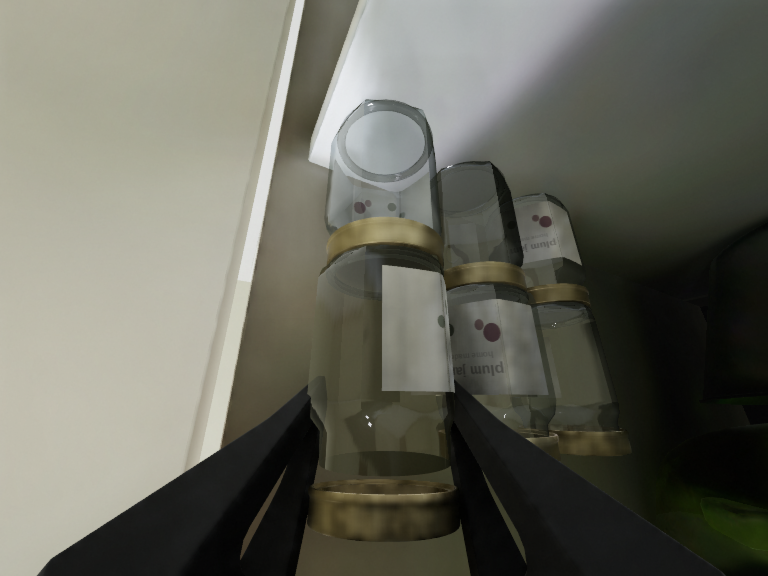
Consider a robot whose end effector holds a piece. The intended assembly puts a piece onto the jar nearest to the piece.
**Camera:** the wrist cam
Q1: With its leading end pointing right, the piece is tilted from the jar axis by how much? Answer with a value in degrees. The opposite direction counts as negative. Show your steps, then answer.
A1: Leading end at (383, 485)
10 mm back along its center line: (383, 524)
If it were straight, that would be at (383, 523)
The difference has a component of 0.2 px left
At about 3.22 px/mm, that's 0.2 / 3.22 = 0.1 mm
Its rear end leans asin(0.1 / 10) = 1° that way, so its leading end points right
Answer: 1
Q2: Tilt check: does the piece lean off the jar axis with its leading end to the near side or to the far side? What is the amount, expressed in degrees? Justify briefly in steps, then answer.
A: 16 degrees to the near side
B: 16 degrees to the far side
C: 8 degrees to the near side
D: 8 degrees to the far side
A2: Leading end at (383, 485)
10 mm back along its center line: (383, 524)
If it were straight, that would be at (383, 523)
The difference has a component of 1.8 px to the near side
At about 1.27 px/mm, that's 1.8 / 1.27 = 1.4 mm
Its rear end leans asin(1.4 / 10) = 8° that way, so its leading end points to the far side
Answer: D
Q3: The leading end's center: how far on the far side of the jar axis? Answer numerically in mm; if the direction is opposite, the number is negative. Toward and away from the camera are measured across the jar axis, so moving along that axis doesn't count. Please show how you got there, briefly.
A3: Leading end at (383, 485), jar at (384, 461)
Gap along the axis ≈ 7.8 mm
Pushed straight on, it lands at (383, 457)
Its miss has a component of 3.5 px to the far side
Scale that way ≈ 0.57 px/mm
Offset = 3.5 / 0.57 = 6.1 mm
Answer: 6.1
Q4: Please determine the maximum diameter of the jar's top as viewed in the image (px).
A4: 133 px
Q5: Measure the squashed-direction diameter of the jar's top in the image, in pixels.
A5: 26 px
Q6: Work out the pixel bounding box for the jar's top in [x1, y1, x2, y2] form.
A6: [318, 451, 451, 476]
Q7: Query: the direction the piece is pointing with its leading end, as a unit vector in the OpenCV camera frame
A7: [0.01, -0.87, 0.50]
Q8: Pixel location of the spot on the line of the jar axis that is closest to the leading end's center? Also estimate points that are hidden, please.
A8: (384, 490)
